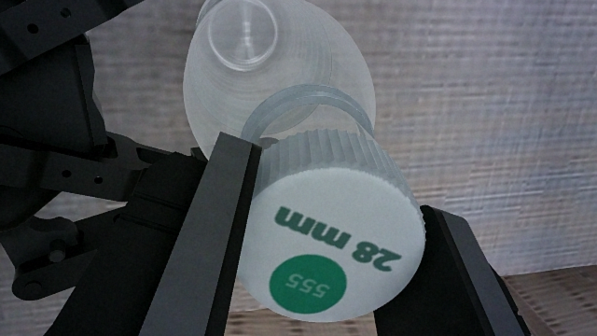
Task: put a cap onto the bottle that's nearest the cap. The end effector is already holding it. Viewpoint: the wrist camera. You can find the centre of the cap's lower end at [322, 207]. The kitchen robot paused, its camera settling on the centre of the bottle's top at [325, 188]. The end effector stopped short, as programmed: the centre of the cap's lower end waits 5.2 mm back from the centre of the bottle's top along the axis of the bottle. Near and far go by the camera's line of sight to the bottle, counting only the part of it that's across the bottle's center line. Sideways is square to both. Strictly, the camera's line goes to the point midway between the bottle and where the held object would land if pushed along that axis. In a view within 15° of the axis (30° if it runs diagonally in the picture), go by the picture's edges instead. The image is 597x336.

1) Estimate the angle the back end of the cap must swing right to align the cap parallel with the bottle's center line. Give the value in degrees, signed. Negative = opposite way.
8
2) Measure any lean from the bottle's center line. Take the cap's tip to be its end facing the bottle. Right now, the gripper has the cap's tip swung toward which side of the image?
Right
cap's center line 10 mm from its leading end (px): [328, 241]
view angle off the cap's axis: 33°
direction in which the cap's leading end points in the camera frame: [-0.04, -0.44, 0.89]
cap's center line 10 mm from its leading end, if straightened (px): [337, 239]
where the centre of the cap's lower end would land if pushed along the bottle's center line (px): [315, 193]
